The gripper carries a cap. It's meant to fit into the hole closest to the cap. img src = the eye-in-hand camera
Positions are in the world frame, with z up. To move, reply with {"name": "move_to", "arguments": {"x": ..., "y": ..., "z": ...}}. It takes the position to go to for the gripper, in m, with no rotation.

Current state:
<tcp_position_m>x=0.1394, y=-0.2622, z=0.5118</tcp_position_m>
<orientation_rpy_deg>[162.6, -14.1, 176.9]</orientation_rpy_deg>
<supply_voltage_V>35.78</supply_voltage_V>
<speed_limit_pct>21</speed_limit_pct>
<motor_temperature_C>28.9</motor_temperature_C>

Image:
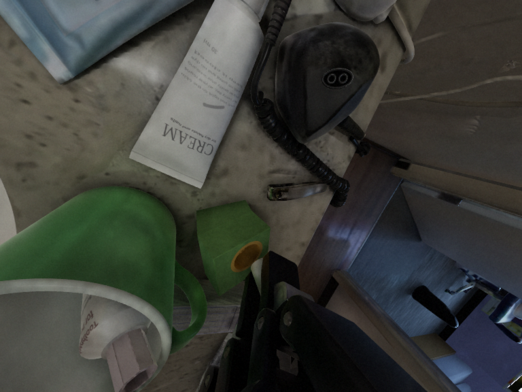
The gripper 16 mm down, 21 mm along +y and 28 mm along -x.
{"name": "move_to", "arguments": {"x": 0.1114, "y": -0.2412, "z": 0.4958}}
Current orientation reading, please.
[162.6, -14.1, 176.9]
